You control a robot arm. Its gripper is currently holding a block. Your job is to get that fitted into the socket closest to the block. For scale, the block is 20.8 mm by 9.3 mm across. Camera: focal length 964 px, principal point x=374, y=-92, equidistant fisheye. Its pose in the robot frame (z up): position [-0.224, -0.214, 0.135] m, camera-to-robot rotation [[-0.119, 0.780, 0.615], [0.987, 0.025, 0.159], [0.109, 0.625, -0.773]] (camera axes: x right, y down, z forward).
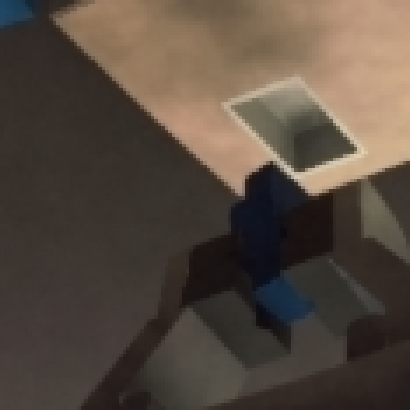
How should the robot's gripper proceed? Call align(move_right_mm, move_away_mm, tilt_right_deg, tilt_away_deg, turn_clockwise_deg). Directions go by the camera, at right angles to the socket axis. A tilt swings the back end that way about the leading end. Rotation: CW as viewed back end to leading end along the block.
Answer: align(1.8, 2.2, 3, 17, 12)
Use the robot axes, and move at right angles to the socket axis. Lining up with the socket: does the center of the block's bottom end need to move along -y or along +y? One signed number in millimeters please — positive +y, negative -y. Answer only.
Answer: 2.0
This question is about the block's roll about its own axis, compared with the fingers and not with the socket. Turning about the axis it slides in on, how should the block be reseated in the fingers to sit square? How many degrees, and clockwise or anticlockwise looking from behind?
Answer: 12 degrees clockwise
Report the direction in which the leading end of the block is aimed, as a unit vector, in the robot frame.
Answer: [0.28, 0.09, -0.96]
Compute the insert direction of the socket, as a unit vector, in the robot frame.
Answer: [0.00, 0.00, -1.00]
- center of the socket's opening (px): x=296, y=130
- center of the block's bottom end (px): x=291, y=198
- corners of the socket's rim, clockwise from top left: x=229, y=106, x=296, y=80, x=360, y=151, x=297, y=174
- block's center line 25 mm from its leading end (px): x=289, y=294
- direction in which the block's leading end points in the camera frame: [-0.05, -0.38, 0.93]
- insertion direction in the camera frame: [-0.11, -0.63, 0.77]
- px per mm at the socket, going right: 5.1
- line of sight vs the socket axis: 52°
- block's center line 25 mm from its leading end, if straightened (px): x=300, y=319
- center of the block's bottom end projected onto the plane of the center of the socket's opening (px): x=287, y=123
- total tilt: 17°
